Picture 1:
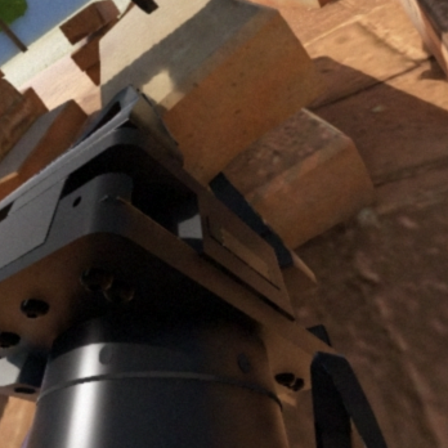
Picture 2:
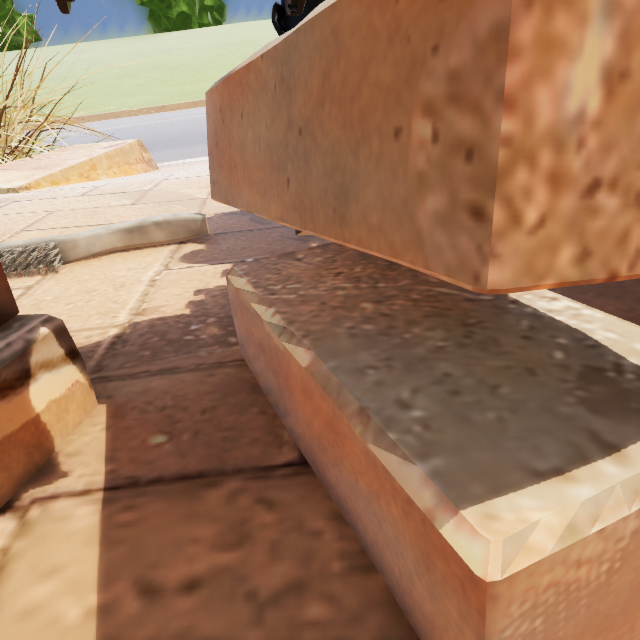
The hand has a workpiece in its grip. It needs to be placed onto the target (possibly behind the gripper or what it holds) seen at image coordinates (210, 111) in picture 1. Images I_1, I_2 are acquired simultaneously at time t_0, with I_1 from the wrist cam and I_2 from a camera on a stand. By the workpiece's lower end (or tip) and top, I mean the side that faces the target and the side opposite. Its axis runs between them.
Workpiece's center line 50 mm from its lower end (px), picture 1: (145, 31)
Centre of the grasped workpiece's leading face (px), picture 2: (412, 214)
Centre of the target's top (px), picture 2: (416, 306)
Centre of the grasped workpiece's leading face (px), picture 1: (189, 78)
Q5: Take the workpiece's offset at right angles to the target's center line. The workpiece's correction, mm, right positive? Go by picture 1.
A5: -0.6 mm
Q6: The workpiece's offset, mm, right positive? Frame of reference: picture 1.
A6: 0.6 mm
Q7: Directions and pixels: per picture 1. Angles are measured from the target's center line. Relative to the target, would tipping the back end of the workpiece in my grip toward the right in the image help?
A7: Yes
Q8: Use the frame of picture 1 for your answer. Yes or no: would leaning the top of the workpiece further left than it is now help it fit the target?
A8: no
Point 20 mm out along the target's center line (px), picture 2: (414, 252)
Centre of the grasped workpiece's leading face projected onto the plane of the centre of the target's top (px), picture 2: (415, 307)
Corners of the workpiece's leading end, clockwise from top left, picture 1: (131, 75), (199, 10), (331, 87), (170, 216)
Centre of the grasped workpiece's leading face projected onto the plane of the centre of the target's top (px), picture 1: (211, 110)
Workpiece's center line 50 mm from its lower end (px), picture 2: (419, 47)
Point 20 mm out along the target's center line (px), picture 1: (198, 92)
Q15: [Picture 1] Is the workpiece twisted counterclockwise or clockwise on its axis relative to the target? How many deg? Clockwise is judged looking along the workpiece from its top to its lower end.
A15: Clockwise, 1°
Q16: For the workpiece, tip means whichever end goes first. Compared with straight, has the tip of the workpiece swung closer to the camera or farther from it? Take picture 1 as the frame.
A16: farther
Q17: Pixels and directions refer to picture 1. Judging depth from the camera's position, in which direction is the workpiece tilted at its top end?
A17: Toward the camera's position
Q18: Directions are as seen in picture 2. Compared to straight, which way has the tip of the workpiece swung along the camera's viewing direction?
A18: Toward the camera
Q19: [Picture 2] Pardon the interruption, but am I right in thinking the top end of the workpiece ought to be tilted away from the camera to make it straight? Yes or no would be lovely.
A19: No
